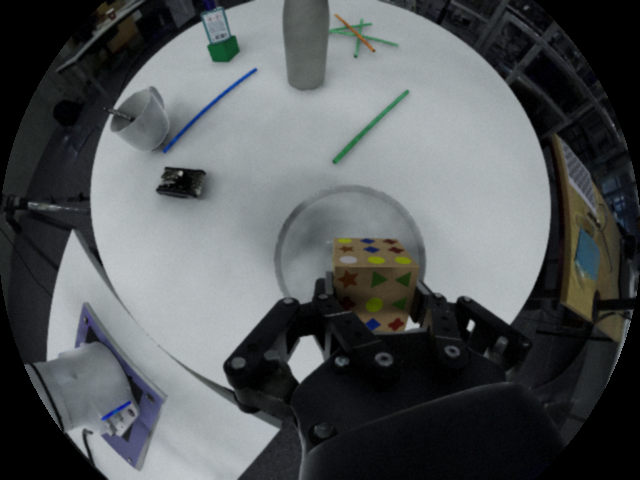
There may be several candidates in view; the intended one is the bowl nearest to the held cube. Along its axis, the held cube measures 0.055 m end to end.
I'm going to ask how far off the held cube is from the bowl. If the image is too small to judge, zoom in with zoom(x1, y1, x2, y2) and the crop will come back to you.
zoom(210, 150, 520, 460)
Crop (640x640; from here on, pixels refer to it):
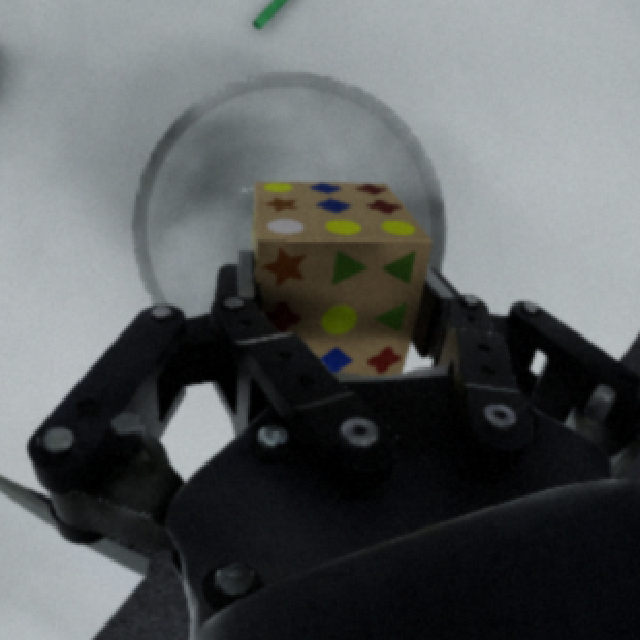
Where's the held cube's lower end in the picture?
(315, 241)
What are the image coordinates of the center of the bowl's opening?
(298, 226)
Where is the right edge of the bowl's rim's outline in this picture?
(439, 224)
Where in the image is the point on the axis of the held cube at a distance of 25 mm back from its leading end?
(325, 271)
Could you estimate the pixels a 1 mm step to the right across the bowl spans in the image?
2.1
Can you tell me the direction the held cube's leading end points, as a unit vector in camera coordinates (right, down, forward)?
[0.04, -0.32, 0.95]
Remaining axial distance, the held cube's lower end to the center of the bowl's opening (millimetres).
Hard to tell from nearly end-on: about 7 to 29 mm. A look from the side would settle it.
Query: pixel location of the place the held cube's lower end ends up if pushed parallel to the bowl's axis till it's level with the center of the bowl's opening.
(305, 244)
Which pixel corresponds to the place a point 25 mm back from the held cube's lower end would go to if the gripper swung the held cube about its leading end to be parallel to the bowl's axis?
(331, 237)
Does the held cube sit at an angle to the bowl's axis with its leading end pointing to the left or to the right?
Right
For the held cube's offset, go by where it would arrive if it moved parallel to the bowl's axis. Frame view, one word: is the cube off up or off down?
down
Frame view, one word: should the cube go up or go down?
up
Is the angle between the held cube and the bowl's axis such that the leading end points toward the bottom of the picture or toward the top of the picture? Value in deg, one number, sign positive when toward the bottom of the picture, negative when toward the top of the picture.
-29
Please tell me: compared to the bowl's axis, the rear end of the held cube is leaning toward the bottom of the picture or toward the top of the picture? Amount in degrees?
29° down
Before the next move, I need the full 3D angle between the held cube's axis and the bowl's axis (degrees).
29
